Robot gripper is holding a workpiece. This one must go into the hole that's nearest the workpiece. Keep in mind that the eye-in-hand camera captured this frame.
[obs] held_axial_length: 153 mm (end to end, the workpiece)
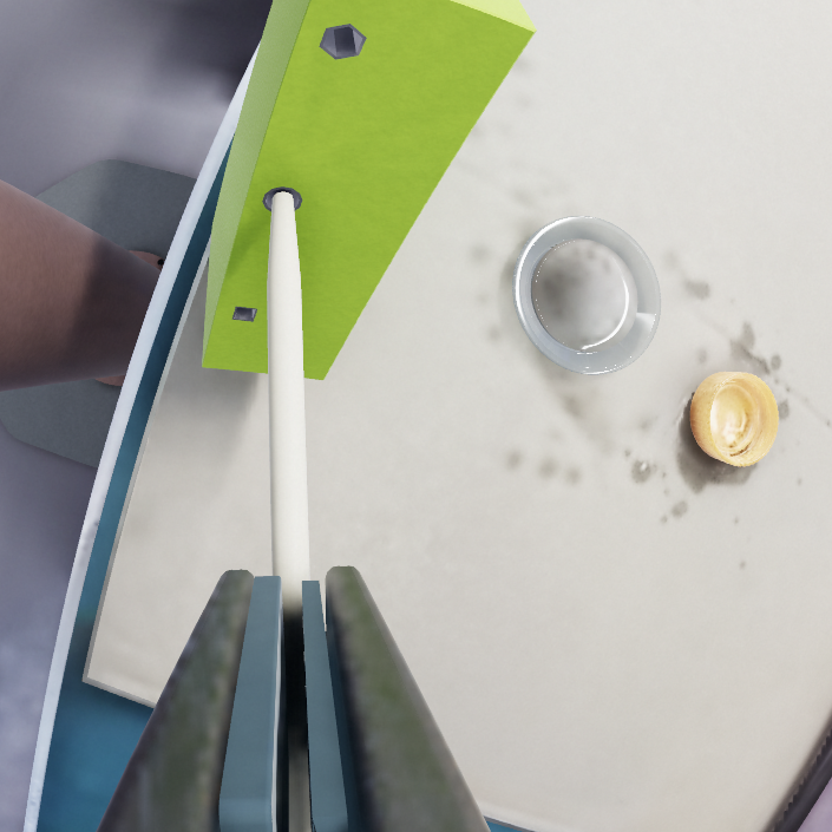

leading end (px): [282, 196]
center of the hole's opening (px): [282, 200]
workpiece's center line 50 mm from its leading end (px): [288, 482]
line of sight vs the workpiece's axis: 46.2°
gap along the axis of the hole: 0.35 cm
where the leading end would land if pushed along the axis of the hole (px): [282, 183]
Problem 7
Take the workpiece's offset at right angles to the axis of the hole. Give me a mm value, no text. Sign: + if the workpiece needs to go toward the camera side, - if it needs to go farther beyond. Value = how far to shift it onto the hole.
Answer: -4.1
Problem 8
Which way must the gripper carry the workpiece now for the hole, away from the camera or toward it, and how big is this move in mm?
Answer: Away from the camera, 4.1 mm.
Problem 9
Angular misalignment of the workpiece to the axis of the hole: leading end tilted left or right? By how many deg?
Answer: left, 0.5°
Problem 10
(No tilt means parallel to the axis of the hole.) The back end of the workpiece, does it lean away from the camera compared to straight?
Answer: Yes
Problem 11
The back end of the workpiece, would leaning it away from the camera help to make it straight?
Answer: No
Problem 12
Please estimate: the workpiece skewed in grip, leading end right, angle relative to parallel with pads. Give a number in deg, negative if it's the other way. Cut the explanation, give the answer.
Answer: 0.0
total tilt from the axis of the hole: 5.0°
